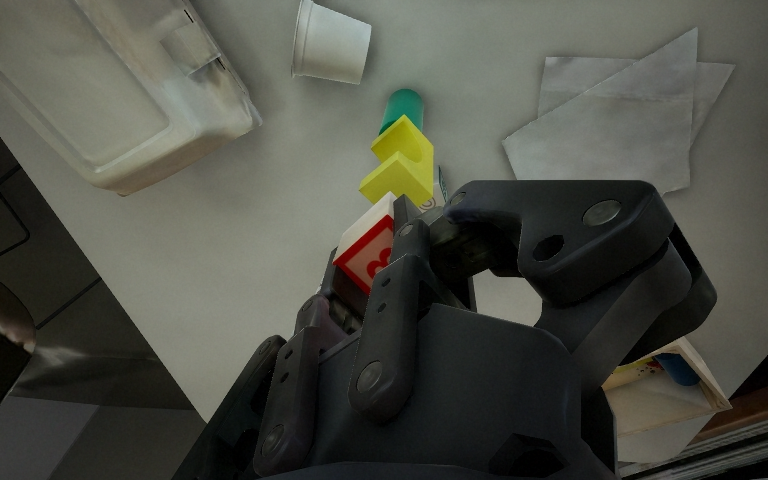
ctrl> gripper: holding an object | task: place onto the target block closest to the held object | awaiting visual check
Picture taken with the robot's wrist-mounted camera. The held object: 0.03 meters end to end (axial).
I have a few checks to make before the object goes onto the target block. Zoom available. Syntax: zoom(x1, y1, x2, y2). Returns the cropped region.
zoom(290, 140, 500, 350)
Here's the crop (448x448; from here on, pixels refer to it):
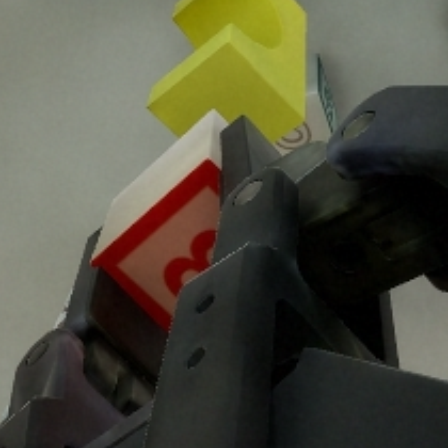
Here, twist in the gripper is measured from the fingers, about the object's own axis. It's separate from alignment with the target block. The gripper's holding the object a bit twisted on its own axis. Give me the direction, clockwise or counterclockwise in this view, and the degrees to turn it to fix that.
Clockwise, 3°
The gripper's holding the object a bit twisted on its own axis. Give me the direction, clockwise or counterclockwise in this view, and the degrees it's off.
Counterclockwise, 3°
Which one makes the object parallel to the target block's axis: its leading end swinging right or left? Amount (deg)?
right, 1°
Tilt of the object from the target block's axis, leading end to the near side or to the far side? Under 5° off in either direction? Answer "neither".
far side
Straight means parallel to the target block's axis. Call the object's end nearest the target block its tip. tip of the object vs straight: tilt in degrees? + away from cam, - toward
+16°
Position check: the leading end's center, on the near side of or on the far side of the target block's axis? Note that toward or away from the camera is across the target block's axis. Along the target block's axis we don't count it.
near side
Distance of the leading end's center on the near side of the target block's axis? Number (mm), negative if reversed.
2.0
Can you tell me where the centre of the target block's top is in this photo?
[225, 114]
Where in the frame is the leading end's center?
[211, 203]
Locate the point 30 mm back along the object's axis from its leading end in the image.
[205, 268]
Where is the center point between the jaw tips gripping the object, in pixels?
[198, 209]
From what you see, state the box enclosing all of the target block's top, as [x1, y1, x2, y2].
[144, 40, 307, 179]
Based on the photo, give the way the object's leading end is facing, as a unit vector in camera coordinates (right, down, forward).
[0.04, -0.40, 0.92]
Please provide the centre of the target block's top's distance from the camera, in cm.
21.1 cm
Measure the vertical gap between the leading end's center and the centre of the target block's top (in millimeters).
38.9 mm
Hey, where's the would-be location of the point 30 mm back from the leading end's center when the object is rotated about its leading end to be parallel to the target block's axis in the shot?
[196, 303]
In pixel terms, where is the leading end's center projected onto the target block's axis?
[211, 211]
